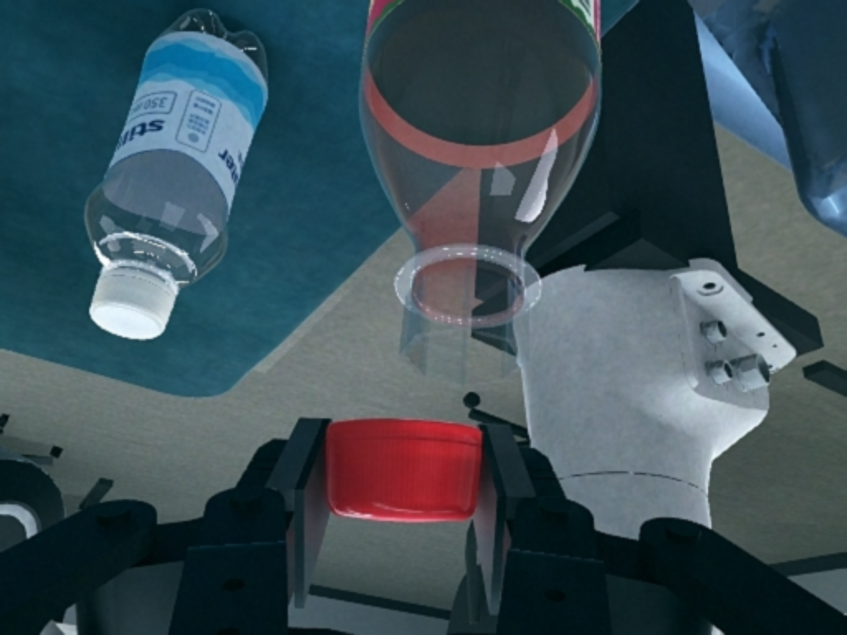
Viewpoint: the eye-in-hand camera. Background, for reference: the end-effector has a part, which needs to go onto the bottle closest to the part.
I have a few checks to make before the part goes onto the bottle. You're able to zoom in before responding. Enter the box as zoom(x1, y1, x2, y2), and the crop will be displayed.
zoom(230, 250, 560, 580)
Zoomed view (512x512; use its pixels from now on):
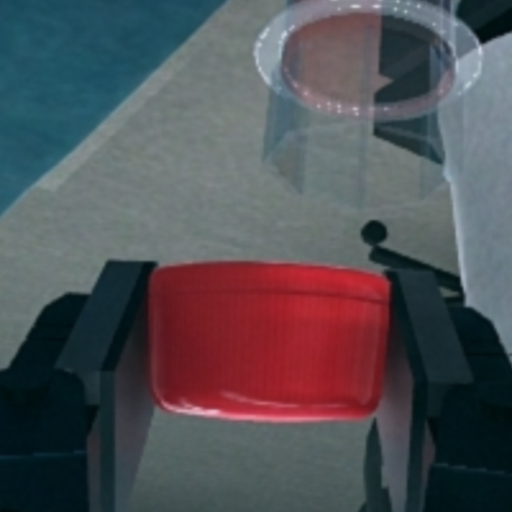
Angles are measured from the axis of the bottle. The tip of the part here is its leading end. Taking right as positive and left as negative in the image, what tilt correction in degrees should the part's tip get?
3°
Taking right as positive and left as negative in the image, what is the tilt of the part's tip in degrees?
-3°
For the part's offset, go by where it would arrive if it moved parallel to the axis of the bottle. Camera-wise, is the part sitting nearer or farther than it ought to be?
farther
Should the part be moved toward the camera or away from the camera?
toward the camera
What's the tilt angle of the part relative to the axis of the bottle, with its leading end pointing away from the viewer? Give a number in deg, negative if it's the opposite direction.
-15
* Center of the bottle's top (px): (362, 170)
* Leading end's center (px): (270, 276)
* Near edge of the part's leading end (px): (268, 261)
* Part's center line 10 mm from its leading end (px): (267, 353)
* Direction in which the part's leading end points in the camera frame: [0.03, -0.96, 0.27]
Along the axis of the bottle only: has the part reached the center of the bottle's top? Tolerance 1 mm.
No
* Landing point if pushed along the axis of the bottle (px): (278, 191)
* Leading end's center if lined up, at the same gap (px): (356, 258)
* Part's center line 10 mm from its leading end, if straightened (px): (263, 349)
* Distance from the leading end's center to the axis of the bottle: 13.8 mm
